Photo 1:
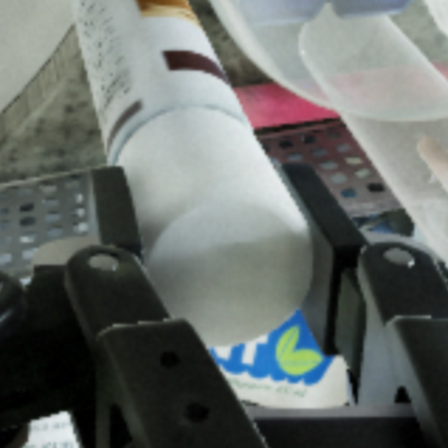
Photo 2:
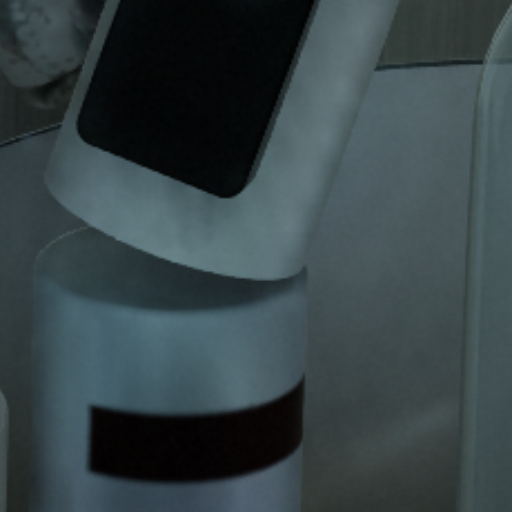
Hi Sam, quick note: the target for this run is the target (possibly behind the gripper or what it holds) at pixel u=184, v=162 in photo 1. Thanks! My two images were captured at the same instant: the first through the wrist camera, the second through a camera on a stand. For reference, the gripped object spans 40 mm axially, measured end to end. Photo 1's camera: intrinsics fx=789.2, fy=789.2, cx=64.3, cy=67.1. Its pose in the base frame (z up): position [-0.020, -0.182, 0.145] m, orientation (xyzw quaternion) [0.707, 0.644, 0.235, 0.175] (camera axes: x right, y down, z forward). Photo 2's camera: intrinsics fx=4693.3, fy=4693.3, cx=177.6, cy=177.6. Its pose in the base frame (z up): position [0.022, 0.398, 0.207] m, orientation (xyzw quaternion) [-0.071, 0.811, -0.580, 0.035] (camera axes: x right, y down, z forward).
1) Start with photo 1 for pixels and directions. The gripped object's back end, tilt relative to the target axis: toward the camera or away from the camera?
Toward
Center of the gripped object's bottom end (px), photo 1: (189, 177)
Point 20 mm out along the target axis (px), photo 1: (205, 223)
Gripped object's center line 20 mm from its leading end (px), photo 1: (205, 219)
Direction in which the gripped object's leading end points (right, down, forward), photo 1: [-0.01, -0.30, 0.96]
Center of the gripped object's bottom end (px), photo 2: (174, 220)
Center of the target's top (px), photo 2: (172, 260)
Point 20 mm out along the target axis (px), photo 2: (176, 108)
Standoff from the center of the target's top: 5 mm
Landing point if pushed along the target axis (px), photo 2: (173, 260)
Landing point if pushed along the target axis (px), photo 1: (183, 162)
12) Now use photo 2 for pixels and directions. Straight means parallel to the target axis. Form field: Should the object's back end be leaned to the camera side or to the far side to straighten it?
The back end should be leaned 2.1° to the camera side.
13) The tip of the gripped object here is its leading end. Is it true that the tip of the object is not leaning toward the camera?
No
